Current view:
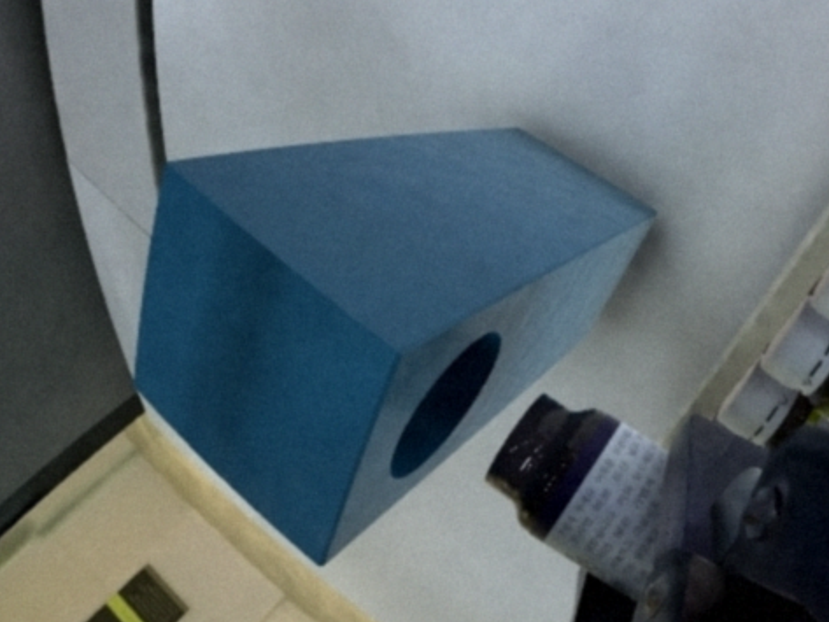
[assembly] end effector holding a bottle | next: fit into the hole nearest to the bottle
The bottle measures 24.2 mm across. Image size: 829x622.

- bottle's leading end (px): [515, 438]
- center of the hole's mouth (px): [447, 406]
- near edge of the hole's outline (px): [427, 392]
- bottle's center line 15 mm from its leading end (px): [590, 487]
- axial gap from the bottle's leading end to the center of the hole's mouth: 10.2 mm
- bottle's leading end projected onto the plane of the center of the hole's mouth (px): [467, 403]
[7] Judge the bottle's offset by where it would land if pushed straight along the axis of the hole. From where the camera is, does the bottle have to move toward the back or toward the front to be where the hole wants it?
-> front
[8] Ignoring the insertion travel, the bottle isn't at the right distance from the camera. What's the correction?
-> Bring it closer to the camera.
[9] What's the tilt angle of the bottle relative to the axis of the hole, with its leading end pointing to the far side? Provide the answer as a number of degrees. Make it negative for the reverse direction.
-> -0.9
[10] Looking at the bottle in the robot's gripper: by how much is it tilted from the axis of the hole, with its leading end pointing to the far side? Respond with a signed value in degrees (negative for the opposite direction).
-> -0.9
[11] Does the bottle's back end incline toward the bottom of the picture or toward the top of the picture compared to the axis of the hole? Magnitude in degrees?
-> 1.4° up
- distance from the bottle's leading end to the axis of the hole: 10.2 mm
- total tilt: 1.7°
